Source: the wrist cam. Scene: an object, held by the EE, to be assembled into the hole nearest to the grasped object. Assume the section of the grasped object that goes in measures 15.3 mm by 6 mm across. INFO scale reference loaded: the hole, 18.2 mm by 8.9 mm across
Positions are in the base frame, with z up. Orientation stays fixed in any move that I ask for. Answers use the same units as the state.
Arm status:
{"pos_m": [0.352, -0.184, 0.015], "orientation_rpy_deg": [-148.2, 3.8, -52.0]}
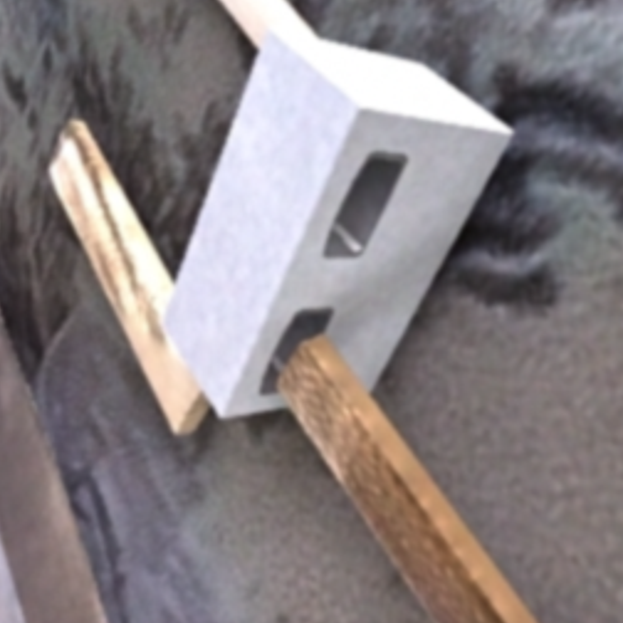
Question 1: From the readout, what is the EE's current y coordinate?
-0.184
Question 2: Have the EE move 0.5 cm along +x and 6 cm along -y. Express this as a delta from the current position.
[0.005, -0.060, 0.000]
